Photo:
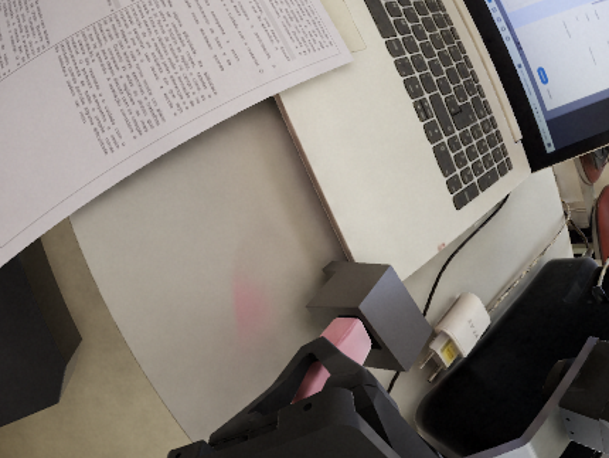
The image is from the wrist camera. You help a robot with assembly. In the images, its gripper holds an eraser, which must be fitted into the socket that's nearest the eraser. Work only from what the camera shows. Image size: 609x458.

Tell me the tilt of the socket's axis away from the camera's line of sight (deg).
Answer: 64°
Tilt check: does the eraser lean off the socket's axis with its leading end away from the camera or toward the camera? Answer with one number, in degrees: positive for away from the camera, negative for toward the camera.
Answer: 7
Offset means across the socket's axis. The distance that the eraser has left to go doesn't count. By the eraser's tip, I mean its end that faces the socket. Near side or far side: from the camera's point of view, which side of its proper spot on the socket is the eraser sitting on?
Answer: Near side
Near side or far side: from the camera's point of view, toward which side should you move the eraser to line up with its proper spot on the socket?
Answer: Far side
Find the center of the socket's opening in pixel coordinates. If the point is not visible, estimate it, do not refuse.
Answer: [359, 332]
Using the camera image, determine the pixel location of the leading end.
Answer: [355, 328]
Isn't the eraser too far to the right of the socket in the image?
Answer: No
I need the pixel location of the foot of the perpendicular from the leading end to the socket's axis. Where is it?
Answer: [356, 337]
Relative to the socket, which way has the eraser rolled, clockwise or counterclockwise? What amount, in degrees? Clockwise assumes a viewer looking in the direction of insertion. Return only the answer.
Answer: Clockwise, 10°
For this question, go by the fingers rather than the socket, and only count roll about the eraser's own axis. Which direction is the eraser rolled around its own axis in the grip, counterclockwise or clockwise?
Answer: Clockwise
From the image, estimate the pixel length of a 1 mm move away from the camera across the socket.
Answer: 0.8
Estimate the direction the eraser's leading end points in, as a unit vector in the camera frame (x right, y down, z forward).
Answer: [0.43, -0.47, 0.77]
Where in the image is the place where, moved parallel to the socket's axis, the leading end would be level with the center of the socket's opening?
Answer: [358, 324]
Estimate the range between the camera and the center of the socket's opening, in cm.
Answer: 21.7 cm
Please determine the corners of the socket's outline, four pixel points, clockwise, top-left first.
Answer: [336, 315], [357, 315], [383, 350], [361, 347]
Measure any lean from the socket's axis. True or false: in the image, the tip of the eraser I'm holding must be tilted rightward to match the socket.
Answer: True
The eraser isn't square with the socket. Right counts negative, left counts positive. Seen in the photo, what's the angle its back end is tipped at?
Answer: -4°
